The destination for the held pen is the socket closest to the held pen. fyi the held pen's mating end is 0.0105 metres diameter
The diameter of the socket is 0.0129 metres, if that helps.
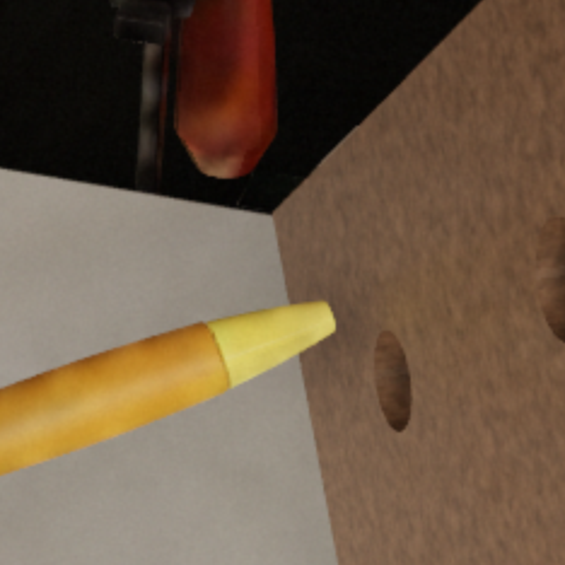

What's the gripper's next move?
Tilt the held pen's rear end 11.7° up in the image and 7.9° closer to the camera, pivoting on its leading end. Shift the held pen 9 mm down in the image and 6 mm closer to the camera. Then slide it straight in.
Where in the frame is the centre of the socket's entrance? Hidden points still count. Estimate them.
[392, 381]
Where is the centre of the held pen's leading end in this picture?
[330, 315]
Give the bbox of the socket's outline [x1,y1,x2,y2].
[374, 330, 411, 431]
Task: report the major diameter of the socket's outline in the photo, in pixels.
103 px
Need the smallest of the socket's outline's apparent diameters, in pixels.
35 px
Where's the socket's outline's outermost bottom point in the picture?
[399, 432]
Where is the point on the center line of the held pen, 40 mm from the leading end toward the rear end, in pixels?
[32, 421]
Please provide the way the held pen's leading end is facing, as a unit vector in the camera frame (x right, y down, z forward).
[0.93, -0.34, 0.16]
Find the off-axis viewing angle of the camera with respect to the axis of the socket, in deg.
70.1°
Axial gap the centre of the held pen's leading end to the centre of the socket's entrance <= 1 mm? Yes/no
No
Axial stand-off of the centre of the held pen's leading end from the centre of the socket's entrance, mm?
5 mm
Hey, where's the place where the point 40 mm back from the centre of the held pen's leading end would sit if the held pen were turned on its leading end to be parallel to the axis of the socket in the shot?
[20, 356]
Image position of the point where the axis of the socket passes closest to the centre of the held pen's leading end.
[355, 386]
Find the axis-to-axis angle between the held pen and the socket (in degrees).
14.1°
